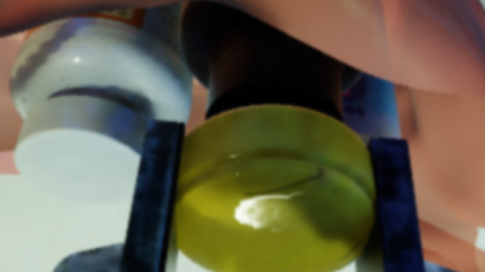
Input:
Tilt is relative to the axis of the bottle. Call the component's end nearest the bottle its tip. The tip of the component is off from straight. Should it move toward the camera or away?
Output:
toward

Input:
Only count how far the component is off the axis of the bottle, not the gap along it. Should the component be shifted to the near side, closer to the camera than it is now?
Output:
No

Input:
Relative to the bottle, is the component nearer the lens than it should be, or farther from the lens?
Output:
Nearer
